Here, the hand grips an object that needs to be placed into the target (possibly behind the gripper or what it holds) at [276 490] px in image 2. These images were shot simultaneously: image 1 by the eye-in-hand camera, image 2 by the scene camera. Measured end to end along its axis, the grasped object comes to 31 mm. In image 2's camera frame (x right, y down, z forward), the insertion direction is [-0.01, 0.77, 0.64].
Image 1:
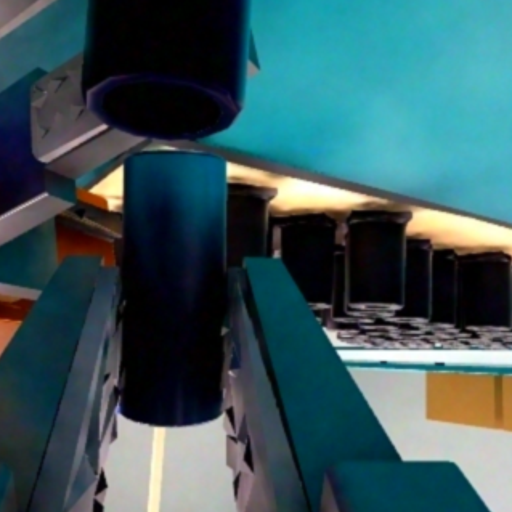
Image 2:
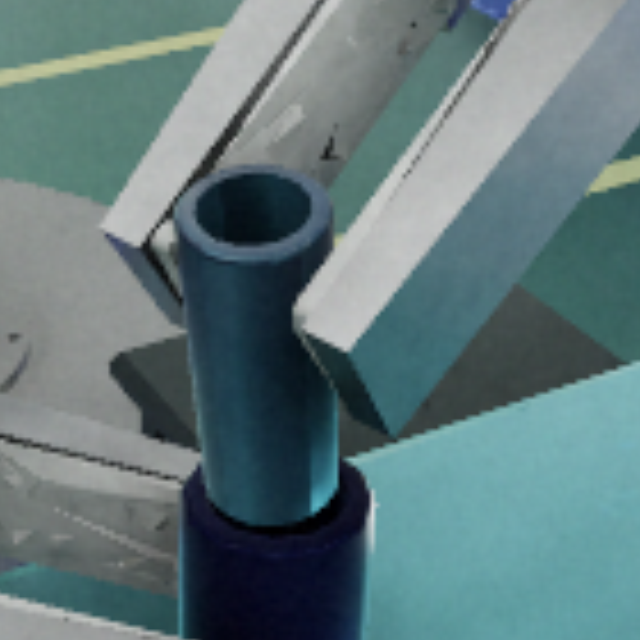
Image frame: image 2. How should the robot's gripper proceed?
Swing the object's rear end 3° right and 10° away from the camera, pivoting on its leading end. Move the object 3.8 mm away from the camera. Then slide it straight in.
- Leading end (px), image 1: x=175, y=158
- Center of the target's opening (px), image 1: x=161, y=111
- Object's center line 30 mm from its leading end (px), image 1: x=171, y=405
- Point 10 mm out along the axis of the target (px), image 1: x=154, y=193
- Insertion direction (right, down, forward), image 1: [0.07, -0.98, 0.18]
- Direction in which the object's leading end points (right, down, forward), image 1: [0.01, -1.00, 0.00]
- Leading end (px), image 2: x=272, y=478
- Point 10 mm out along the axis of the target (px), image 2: x=278, y=406
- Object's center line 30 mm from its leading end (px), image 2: x=253, y=219
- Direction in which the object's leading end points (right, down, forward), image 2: [0.06, 0.65, 0.76]
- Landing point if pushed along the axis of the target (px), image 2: x=271, y=515
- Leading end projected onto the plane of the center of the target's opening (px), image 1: x=178, y=123
